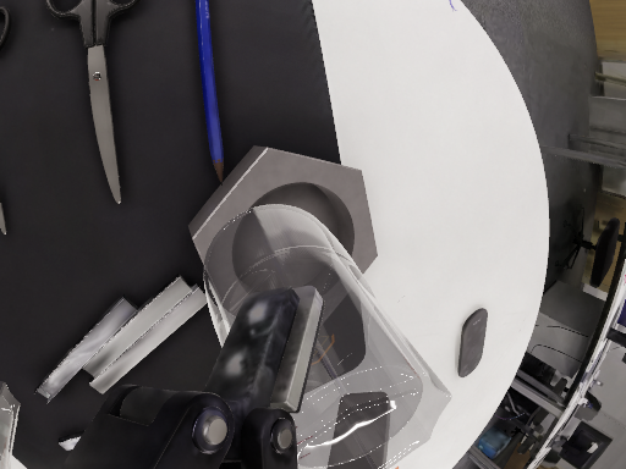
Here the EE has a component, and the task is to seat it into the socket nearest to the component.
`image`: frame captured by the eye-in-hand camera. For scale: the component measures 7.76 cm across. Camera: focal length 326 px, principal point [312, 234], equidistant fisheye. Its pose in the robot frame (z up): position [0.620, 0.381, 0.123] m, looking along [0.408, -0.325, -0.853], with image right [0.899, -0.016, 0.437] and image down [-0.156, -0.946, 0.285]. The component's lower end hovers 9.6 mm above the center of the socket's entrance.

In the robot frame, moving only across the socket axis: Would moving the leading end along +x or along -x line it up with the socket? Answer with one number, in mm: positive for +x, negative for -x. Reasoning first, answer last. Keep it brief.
Move right ≈ 20.6 mm, along [1.00, -0.02, 0.00]
Move toward the bottom of the picture ≈ -5.9 mm, along [-0.02, -1.00, 0.00]
x: 20.6 × 1.0 + -5.9 × -0.02 = 20.7 mm
Answer: 20.7
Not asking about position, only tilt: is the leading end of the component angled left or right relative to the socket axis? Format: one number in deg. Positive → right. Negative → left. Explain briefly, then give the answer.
Leading end at [271, 269]
50 mm back along its center line: [296, 319]
If it were straight, that would be at [309, 311]
The difference has a component of 12.4 px left
At about 2.13 px/mm, that's 12.4 / 2.13 = 5.8 mm
Its back end leans asin(5.8 / 50) = 7° that way, so its leading end points right
Answer: 7
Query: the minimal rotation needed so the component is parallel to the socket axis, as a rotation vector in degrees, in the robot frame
[-3, 7, 0]
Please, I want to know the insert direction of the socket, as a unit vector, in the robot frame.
[0.00, 0.00, -1.00]
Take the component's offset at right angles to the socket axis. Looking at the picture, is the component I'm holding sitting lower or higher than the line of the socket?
lower
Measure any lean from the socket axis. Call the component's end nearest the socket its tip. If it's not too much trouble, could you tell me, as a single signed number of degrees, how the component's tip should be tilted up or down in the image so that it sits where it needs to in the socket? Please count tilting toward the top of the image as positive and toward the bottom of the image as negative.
-3°
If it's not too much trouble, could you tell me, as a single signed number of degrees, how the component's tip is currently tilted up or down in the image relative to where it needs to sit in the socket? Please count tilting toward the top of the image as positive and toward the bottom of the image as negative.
+3°
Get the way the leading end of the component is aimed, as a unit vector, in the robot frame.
[0.12, 0.05, -0.99]
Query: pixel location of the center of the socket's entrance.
[297, 249]
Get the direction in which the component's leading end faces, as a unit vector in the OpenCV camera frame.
[-0.33, -0.35, 0.88]
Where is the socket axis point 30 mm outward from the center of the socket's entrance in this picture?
[320, 267]
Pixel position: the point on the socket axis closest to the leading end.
[304, 254]
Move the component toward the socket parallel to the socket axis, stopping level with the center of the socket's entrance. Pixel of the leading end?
[266, 263]
